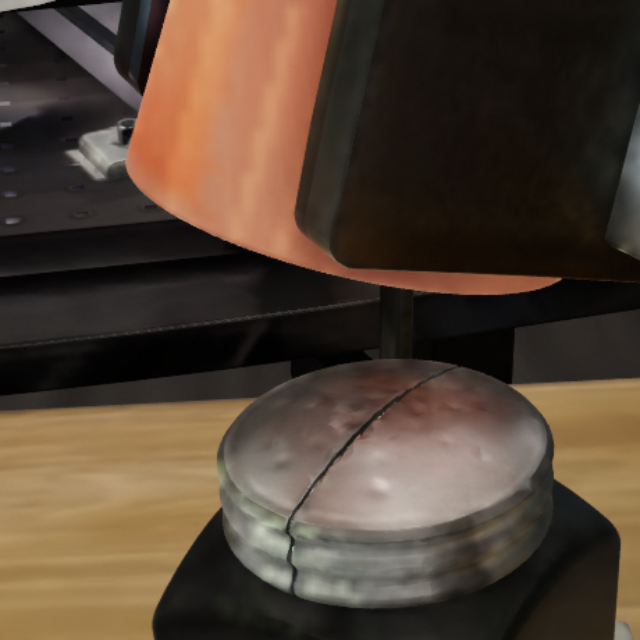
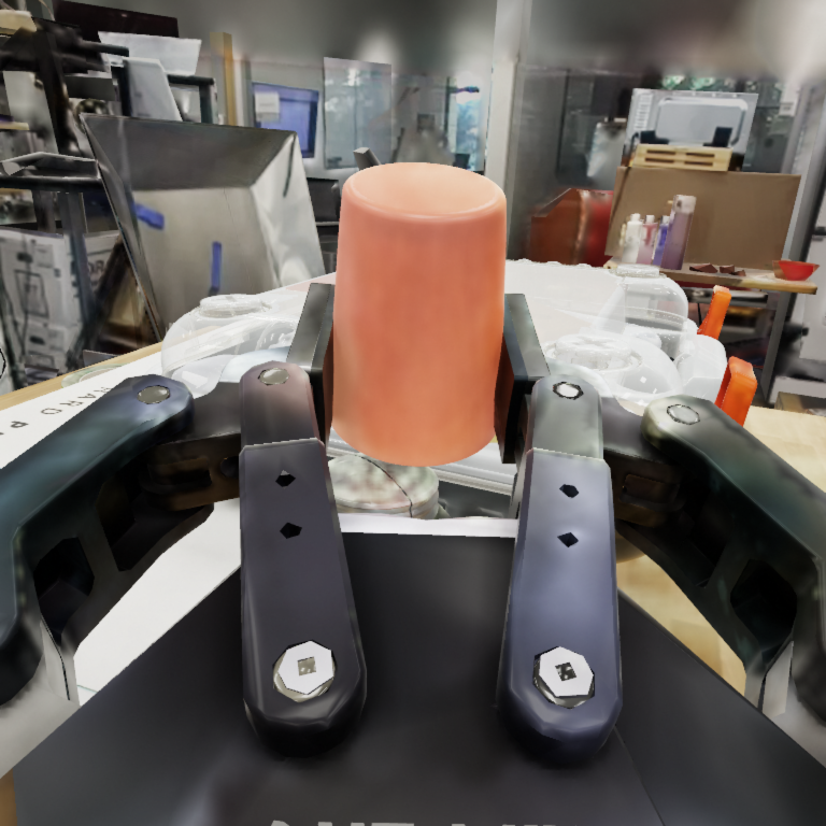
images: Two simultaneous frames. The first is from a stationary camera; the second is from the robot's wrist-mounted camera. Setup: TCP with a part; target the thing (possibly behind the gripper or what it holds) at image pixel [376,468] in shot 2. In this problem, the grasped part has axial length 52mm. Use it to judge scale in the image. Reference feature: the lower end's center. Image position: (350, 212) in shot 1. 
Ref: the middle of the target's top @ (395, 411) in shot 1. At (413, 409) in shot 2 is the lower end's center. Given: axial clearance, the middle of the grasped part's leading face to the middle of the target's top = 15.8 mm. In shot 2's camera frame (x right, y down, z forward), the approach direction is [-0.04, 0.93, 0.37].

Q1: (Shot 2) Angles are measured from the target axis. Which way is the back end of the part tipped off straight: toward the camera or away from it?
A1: The back end is tipped toward the camera.
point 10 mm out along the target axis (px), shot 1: (395, 310)
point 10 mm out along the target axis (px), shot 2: (376, 431)
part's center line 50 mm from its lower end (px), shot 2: (423, 197)
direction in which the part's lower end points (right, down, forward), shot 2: [-0.04, 0.78, 0.62]
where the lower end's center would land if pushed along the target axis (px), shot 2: (410, 469)
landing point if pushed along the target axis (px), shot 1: (353, 372)
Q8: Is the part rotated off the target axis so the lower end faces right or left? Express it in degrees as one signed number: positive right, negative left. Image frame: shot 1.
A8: -15
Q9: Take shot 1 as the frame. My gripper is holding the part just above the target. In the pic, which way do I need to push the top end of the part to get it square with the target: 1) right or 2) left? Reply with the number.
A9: 2
